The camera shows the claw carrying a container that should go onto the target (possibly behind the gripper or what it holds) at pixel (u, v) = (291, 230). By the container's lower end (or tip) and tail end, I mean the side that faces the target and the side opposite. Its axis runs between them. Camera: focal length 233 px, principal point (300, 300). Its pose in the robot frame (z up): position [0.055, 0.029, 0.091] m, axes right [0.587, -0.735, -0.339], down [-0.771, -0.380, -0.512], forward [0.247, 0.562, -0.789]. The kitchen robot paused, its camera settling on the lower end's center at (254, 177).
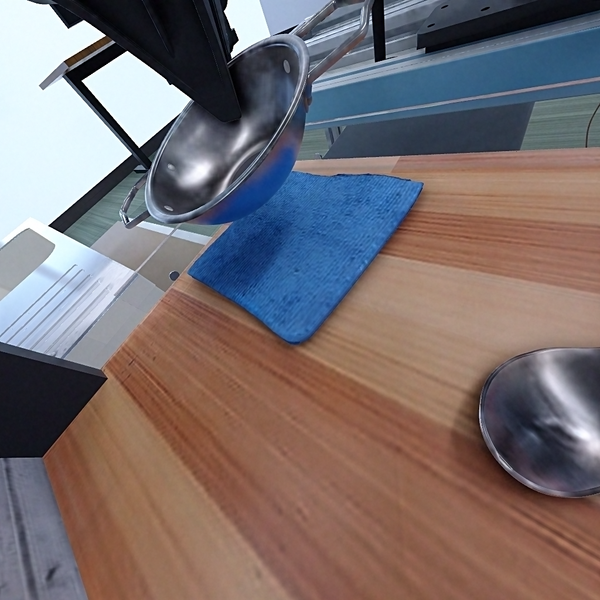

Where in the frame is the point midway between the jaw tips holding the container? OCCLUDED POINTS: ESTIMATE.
(233, 119)
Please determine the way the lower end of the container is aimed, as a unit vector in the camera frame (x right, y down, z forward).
[0.48, 0.31, 0.82]
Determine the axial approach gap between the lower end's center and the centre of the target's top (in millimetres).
27.1 mm
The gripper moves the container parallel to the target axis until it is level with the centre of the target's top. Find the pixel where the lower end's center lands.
(274, 216)
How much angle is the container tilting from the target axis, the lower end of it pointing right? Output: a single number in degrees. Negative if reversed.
12
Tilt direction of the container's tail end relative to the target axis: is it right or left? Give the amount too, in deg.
Left, 12°
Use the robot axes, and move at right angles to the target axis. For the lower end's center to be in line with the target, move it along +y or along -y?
-y
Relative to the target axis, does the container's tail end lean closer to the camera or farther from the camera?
Closer
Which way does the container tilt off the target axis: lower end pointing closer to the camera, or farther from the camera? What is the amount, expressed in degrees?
Farther, 7°
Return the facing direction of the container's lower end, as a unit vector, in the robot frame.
[0.24, -0.01, -0.97]
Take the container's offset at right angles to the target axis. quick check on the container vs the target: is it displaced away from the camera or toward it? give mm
away from the camera, 21.0 mm
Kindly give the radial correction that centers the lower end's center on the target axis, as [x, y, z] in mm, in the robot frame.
[-6.8, -20.5, 0.0]
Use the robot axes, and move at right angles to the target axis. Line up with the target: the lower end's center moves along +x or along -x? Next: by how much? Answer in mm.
-x, 6.8 mm
